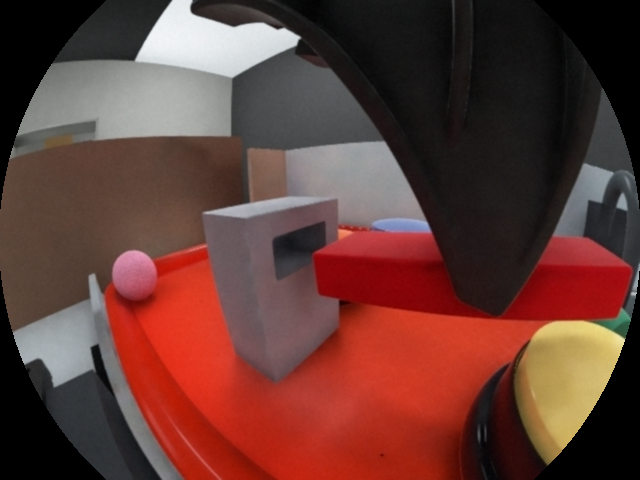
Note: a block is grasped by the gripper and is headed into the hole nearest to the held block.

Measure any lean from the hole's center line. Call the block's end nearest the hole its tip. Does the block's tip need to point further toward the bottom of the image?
No
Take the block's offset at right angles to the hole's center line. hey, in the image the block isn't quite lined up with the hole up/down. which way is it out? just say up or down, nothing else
down
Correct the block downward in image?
No
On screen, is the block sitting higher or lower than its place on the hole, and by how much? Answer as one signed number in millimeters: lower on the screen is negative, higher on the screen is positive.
-1.5 mm
